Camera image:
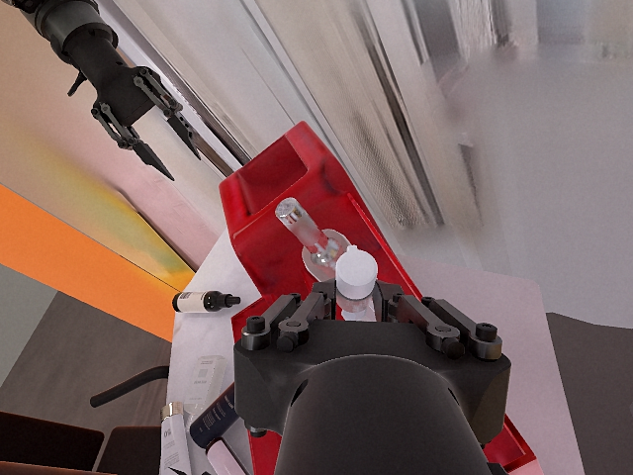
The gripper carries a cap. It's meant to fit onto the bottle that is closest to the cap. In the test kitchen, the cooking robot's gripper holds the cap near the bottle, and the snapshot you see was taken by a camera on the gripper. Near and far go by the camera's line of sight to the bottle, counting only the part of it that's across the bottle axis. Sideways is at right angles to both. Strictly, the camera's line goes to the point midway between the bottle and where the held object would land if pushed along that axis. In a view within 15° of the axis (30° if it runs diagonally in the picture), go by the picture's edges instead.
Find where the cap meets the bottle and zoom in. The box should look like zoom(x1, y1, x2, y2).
zoom(300, 230, 420, 350)
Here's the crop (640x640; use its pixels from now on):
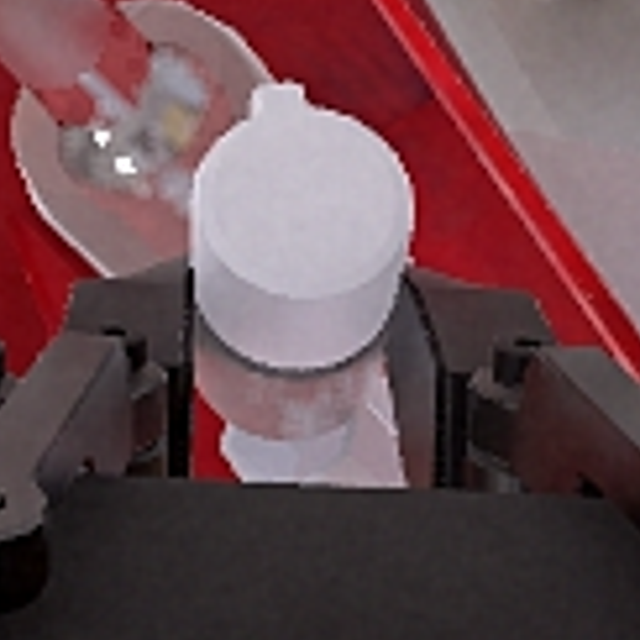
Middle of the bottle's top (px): (289, 423)
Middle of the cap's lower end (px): (284, 349)
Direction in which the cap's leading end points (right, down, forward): [0.04, 0.51, 0.86]
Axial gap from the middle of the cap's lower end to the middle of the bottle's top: 9.3 mm
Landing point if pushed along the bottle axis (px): (313, 380)
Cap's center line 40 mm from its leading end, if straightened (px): (138, 193)
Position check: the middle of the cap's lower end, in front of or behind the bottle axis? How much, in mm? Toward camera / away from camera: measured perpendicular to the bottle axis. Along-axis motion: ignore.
Behind, 2.3 mm
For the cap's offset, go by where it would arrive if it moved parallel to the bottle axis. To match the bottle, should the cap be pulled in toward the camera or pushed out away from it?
Pulled in
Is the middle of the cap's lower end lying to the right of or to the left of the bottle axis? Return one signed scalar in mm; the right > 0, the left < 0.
6.1
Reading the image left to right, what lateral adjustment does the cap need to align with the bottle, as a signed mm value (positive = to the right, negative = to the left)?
-6.1 mm
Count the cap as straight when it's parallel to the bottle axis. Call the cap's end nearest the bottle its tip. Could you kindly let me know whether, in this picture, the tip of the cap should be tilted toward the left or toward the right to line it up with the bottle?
The tip should be tilted toward the right.
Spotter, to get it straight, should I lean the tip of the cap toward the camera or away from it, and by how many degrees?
Toward the camera, 23°
